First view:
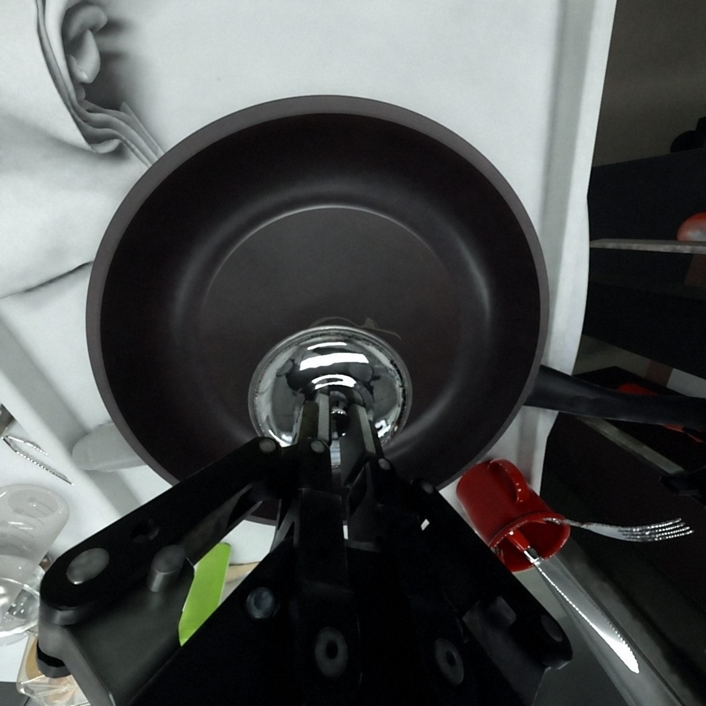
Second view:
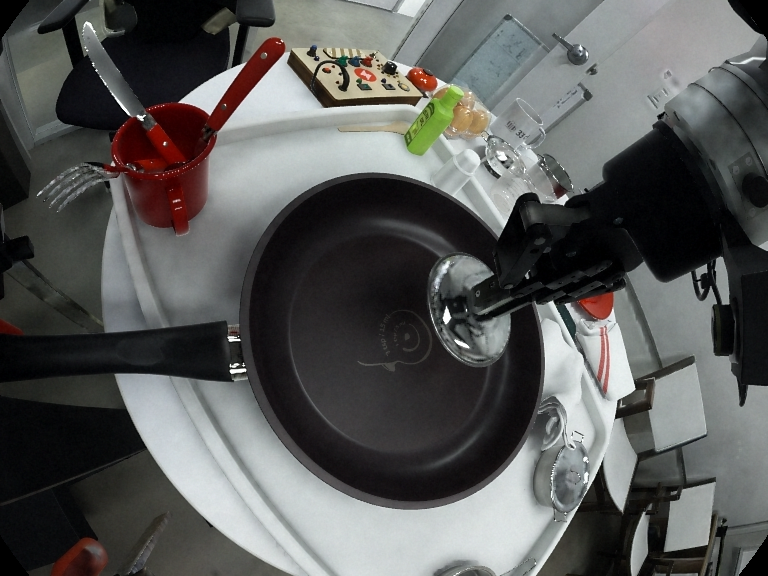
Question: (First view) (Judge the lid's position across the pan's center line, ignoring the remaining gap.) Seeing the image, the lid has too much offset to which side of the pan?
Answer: The left

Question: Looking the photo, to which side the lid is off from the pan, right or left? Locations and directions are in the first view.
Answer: Left

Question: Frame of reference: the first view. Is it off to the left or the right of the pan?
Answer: left

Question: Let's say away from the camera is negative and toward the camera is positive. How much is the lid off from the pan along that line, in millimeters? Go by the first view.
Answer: +6 mm

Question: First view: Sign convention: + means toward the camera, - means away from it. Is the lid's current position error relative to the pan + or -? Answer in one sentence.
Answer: The error is +.

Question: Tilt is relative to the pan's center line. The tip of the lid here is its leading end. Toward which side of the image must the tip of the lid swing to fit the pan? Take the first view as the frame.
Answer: Left

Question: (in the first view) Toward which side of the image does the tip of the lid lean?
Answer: Right

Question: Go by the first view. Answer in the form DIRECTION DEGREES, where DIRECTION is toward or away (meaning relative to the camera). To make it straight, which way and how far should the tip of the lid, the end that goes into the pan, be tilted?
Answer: toward 4
